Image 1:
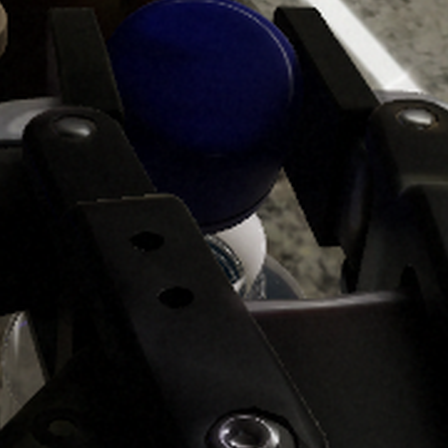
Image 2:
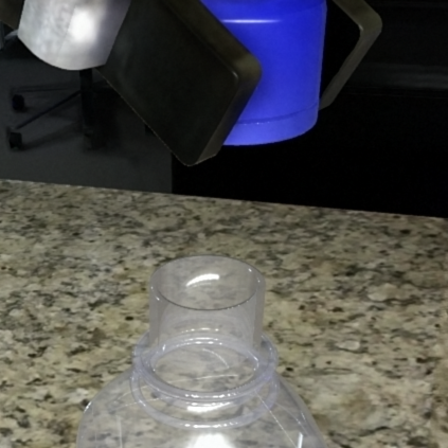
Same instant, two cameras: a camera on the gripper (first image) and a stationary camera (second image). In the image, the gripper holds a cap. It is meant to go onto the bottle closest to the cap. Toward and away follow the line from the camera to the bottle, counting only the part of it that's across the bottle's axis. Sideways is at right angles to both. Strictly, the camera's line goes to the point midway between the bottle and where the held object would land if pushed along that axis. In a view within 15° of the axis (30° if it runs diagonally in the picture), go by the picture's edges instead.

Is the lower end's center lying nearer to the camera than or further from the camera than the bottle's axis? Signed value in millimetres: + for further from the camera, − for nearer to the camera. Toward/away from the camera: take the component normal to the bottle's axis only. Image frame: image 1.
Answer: -3.2

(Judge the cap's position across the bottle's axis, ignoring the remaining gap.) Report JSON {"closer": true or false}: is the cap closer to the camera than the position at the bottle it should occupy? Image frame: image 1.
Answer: {"closer": true}

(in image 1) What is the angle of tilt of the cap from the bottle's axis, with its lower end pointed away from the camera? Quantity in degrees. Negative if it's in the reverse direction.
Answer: 1

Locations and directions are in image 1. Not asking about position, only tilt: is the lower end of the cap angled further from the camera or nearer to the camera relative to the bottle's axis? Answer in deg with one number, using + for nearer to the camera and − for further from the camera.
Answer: -1
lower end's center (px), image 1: [184, 150]
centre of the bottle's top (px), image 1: [198, 240]
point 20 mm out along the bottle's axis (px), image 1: [218, 188]
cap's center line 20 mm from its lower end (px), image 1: [201, 81]
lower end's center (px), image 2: [236, 118]
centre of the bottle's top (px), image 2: [206, 282]
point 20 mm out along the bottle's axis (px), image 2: [209, 196]
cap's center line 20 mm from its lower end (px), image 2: [242, 8]
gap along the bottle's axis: 33.5 mm
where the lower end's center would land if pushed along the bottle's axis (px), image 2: [229, 268]
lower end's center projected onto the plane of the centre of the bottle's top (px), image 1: [156, 243]

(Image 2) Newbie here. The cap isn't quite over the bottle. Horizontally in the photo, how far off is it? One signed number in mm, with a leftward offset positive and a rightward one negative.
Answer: -4.8 mm

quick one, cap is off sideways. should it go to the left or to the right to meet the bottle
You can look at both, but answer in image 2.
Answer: to the left
